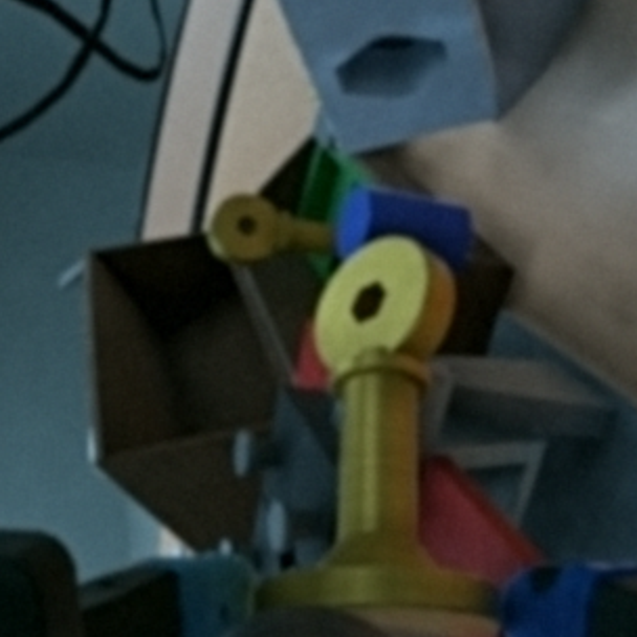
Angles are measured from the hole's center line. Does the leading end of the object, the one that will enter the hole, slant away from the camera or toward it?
toward

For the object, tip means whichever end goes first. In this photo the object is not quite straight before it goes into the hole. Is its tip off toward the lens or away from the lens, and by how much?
Toward the lens, 13.2°

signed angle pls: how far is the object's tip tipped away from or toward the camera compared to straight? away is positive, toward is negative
-13.2°
